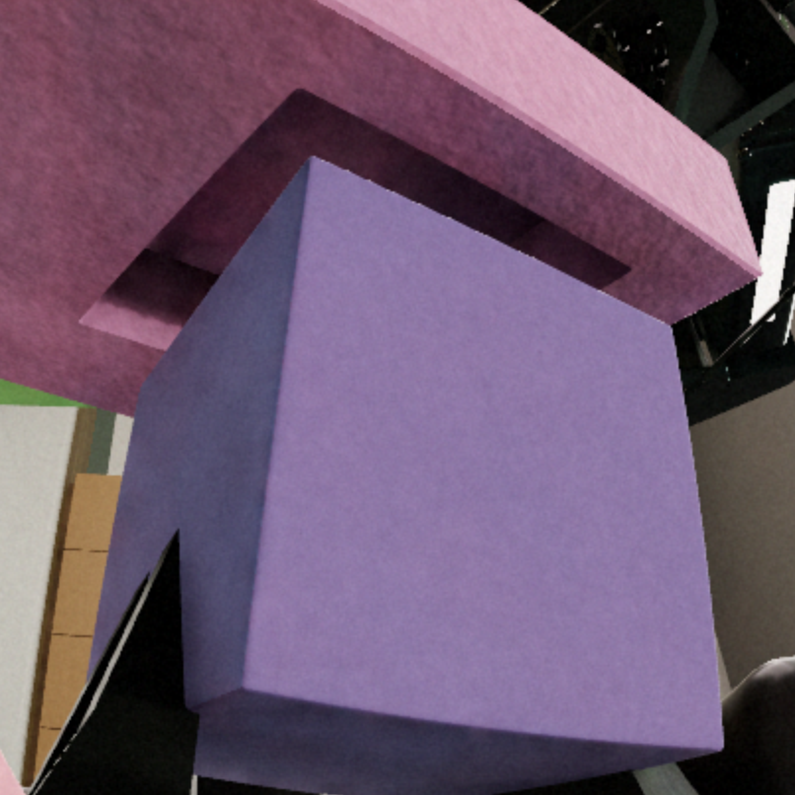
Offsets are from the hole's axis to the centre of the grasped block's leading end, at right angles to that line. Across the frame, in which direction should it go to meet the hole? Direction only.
left

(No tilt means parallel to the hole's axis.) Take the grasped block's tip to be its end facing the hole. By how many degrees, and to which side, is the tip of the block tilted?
4° to the right

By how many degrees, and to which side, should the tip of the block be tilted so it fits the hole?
4° to the left

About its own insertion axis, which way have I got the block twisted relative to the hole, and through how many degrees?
Counterclockwise, through 8 degrees.

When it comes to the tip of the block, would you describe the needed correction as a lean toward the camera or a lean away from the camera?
Toward
